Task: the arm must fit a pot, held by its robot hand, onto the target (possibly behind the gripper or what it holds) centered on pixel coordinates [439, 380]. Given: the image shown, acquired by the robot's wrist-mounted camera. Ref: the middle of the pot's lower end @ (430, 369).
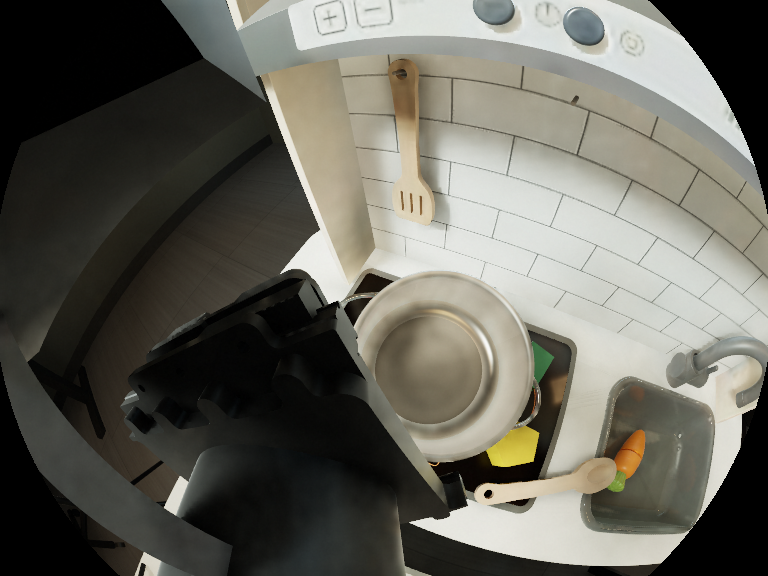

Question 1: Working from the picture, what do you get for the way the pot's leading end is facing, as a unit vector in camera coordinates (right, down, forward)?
[-0.04, 0.37, 0.93]
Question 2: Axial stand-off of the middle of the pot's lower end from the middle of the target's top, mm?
Can't tell exactly from nearly end-on: roughly 37 to 66 mm. A look from the side would help.
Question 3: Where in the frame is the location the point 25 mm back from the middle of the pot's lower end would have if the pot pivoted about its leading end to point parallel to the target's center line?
(431, 359)
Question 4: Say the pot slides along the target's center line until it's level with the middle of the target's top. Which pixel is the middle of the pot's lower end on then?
(428, 386)
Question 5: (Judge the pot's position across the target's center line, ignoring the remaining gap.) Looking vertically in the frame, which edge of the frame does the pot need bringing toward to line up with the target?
The top edge
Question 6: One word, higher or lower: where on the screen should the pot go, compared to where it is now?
higher
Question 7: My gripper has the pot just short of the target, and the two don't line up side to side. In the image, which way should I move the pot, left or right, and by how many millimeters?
Right, 11.2 mm
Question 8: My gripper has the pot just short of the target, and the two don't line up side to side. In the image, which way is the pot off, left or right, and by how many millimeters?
Left, 11.2 mm
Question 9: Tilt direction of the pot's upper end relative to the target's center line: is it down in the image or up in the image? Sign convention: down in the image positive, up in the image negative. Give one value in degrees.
13
